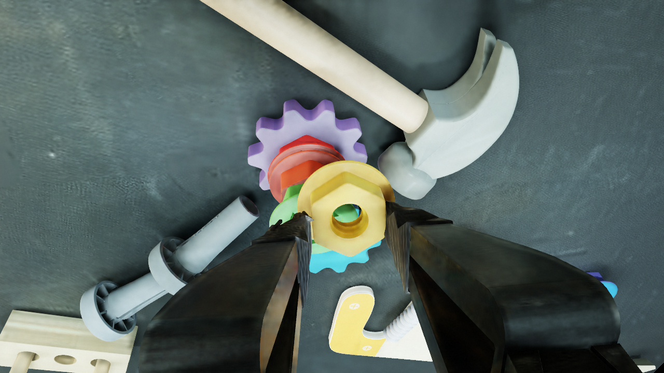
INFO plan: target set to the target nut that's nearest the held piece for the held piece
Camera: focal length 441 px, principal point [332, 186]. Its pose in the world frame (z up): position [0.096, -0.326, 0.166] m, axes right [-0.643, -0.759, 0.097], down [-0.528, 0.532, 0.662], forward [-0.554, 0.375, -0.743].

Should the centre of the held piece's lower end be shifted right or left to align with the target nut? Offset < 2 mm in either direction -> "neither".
Left
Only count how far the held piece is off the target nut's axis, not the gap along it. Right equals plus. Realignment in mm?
-12.6 mm
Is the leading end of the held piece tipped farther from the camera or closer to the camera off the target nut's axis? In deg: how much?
19 deg farther
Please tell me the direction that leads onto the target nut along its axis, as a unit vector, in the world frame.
[0.00, 0.00, -1.00]
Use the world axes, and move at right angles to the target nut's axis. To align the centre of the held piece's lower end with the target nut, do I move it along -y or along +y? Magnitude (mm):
19.2 mm +y
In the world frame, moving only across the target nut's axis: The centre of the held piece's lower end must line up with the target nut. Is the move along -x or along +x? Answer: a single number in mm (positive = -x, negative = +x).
5.3
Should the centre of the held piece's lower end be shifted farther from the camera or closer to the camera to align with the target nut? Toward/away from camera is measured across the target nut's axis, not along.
Farther
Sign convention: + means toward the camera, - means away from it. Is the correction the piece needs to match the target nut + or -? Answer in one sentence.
The correction is -.
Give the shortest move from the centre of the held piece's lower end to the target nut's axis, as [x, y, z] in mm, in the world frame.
[-5.3, 19.2, 0.0]
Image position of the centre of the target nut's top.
[314, 226]
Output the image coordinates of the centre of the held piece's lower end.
[346, 205]
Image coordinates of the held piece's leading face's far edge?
[350, 247]
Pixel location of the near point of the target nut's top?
[308, 193]
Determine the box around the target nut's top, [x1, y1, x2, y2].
[269, 193, 358, 255]
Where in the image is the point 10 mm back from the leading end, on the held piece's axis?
[348, 218]
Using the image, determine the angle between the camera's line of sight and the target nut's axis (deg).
47
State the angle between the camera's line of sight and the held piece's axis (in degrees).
25
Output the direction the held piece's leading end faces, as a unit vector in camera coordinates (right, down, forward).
[-0.05, -0.38, 0.92]
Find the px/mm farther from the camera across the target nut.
1.8
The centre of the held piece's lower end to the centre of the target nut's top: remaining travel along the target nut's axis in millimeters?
6.6 mm
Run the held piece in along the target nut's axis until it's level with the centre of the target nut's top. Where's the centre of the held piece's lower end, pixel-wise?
[343, 193]
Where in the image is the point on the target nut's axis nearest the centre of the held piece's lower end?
[315, 238]
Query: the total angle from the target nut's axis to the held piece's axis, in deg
19
